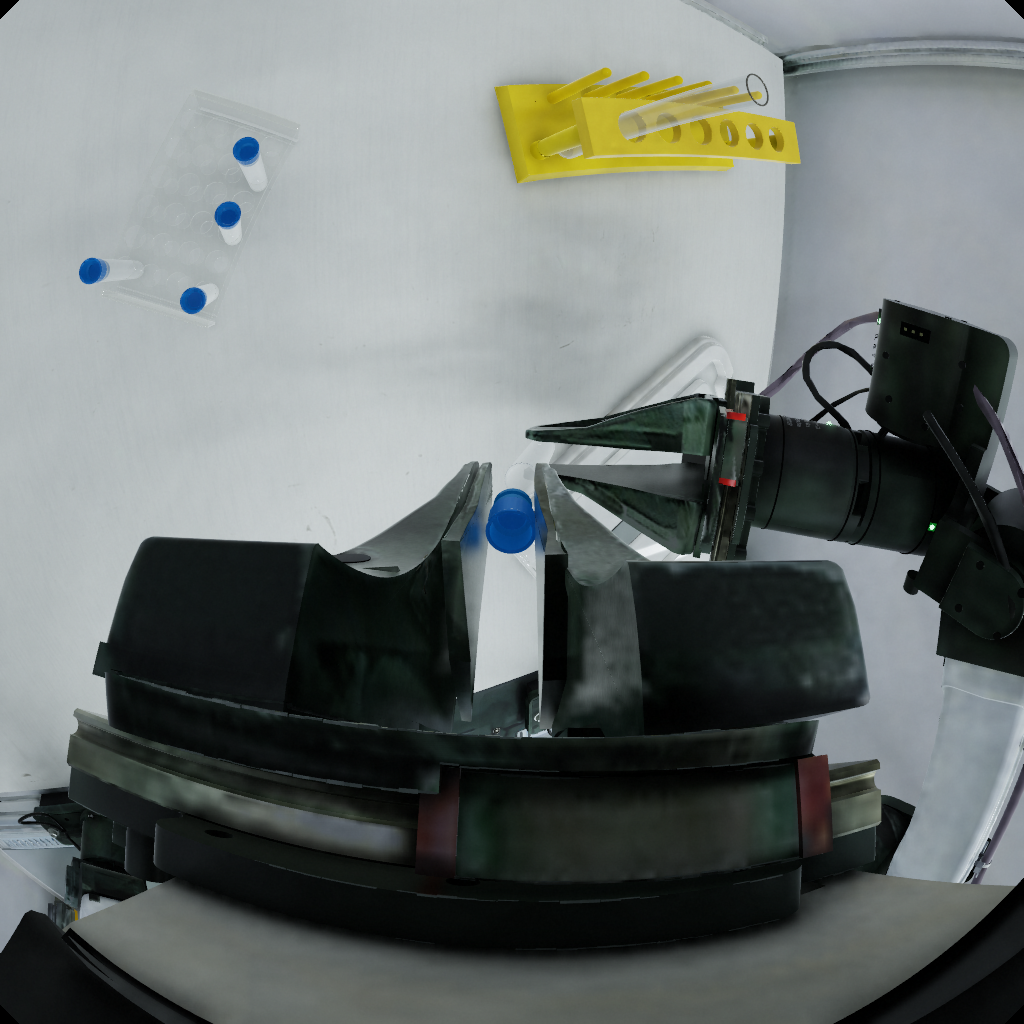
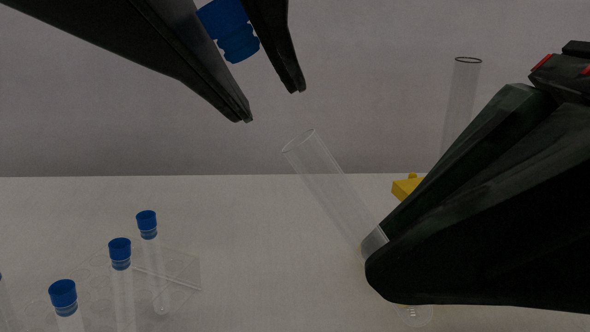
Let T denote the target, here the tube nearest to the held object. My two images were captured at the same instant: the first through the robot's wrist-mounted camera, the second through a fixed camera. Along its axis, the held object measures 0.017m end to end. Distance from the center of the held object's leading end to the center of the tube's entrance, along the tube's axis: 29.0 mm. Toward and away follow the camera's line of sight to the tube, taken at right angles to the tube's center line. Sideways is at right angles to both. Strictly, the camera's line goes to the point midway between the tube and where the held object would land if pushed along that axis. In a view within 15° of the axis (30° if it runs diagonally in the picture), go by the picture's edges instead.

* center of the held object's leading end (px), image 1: x=513, y=503
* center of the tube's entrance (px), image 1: x=522, y=480
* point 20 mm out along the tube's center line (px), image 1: x=512, y=495
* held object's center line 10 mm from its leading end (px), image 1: x=511, y=520
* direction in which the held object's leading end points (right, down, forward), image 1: [0.04, -0.45, 0.89]
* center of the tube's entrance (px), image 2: x=297, y=140
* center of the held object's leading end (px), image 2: x=245, y=55
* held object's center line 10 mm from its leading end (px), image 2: x=228, y=23
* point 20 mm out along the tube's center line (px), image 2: x=259, y=85
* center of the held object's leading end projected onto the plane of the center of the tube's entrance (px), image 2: x=302, y=137
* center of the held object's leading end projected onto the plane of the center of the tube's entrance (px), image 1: x=526, y=480
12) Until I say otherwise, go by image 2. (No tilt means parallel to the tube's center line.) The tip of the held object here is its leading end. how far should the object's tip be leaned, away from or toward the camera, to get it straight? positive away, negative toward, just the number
-10.7°
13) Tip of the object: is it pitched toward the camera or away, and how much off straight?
Away, 10.7°
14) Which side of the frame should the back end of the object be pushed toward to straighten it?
Left
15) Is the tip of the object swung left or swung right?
It's swung left.
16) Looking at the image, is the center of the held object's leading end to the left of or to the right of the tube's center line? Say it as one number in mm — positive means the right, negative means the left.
1.6
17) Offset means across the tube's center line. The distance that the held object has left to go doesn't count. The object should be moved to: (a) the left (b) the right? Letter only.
a
